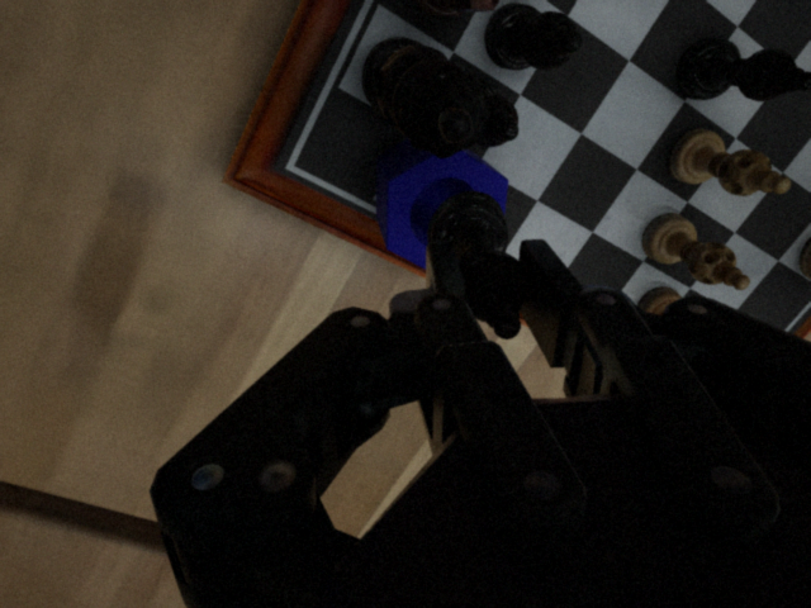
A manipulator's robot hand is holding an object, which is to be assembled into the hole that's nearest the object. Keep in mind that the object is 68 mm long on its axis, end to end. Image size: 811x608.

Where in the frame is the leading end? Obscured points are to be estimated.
[468, 231]

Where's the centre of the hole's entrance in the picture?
[447, 215]

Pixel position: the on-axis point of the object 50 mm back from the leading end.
[494, 295]

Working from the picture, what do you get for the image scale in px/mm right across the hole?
2.3

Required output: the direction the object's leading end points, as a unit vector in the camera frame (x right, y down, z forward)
[-0.05, -0.48, 0.88]

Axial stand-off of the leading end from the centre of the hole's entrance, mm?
43.3 mm

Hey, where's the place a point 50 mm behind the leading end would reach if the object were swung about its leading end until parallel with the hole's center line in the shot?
[511, 289]

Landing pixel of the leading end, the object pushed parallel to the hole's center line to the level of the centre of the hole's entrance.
[443, 198]

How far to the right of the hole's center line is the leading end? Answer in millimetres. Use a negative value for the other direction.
-1.7

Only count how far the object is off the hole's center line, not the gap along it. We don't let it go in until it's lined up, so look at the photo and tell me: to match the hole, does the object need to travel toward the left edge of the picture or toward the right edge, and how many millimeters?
Toward the right edge, 1.7 mm

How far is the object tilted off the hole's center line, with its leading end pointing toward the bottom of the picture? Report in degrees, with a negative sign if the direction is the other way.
-2.0

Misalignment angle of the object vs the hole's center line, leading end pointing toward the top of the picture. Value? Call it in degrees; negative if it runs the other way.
2.0

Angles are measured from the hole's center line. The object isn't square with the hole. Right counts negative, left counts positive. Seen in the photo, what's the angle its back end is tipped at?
5.5°

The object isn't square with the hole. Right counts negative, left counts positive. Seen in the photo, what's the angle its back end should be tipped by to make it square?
-5.5°

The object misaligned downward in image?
No

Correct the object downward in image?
Yes
